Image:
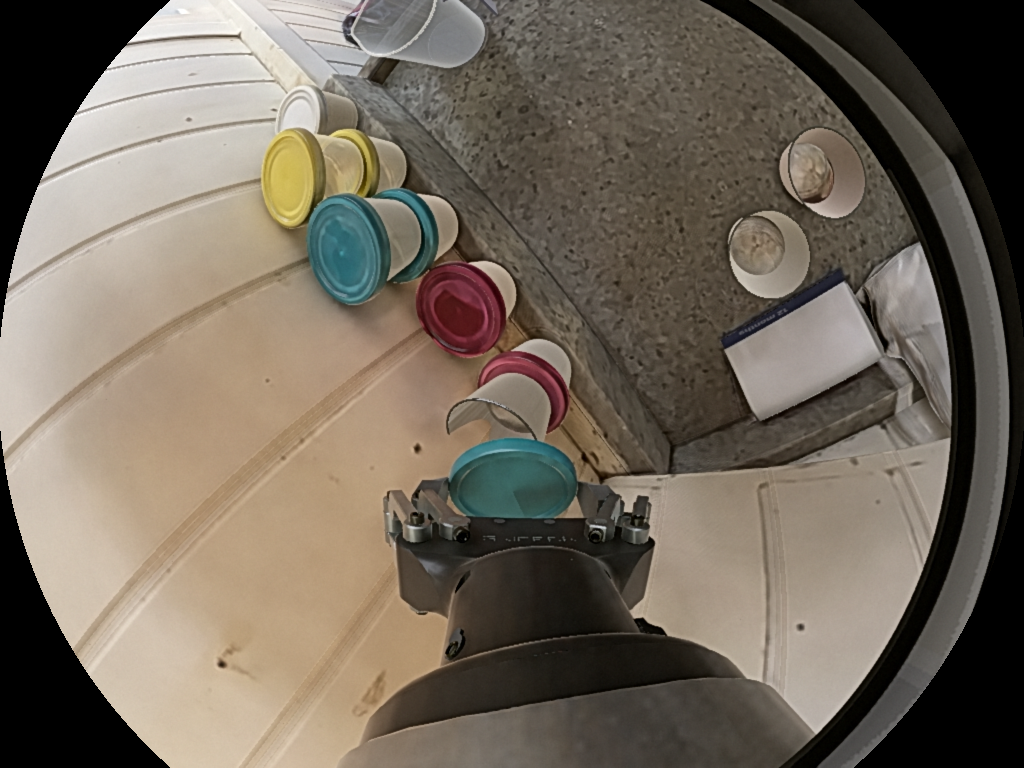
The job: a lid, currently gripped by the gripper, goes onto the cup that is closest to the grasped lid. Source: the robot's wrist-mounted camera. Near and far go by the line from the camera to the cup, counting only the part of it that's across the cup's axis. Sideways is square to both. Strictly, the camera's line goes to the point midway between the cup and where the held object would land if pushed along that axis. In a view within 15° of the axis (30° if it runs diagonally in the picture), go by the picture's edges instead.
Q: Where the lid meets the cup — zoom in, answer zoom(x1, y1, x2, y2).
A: zoom(400, 310, 740, 650)
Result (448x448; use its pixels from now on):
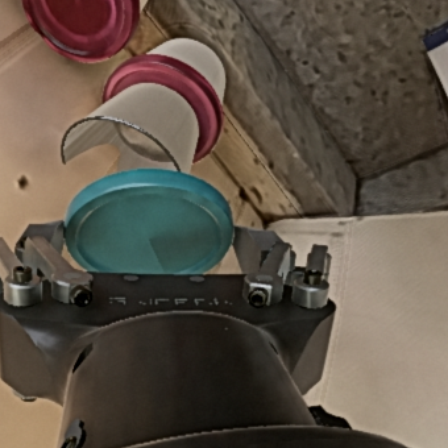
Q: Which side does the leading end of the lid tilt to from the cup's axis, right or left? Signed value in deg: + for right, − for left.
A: -23
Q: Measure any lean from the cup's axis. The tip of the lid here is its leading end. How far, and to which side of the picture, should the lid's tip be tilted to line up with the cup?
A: 23° to the right
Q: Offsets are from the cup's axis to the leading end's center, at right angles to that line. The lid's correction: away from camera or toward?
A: Away from the camera.
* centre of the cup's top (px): (119, 175)
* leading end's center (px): (148, 228)
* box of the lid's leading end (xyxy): [63, 168, 232, 274]
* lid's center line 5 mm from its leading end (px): (148, 237)
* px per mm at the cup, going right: 1.8
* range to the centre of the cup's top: 25.9 cm
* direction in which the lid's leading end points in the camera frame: [-0.02, -0.57, 0.82]
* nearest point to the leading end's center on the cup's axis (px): (91, 215)
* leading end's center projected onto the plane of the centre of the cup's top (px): (172, 185)
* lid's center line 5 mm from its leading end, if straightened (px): (144, 236)
